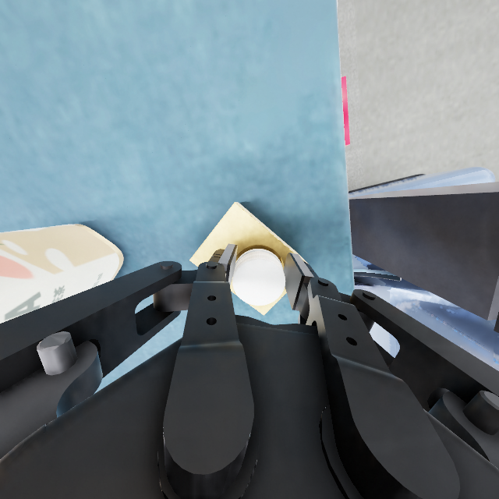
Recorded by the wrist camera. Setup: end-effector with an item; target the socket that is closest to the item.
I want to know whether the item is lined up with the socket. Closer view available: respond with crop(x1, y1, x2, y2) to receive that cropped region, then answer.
crop(220, 210, 320, 310)
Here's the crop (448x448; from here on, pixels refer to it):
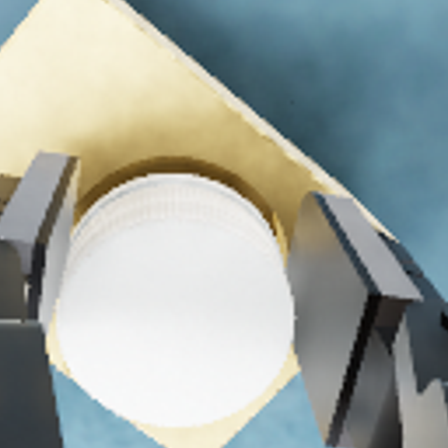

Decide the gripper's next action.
It's lined up and straight, so guide it straight in.

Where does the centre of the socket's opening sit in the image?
(171,267)

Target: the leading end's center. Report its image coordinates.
(172,276)

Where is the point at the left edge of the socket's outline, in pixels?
(57,279)

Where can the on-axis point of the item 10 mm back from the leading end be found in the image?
(173,302)

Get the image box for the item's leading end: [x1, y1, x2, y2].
[63, 173, 281, 371]

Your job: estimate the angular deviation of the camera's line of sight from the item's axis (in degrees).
25

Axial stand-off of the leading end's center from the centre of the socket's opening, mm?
3.4 mm

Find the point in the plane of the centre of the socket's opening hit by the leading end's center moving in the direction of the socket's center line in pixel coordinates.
(171,269)

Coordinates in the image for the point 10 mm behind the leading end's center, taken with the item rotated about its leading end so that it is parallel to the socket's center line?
(174,300)

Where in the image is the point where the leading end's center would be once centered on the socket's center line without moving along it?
(172,275)
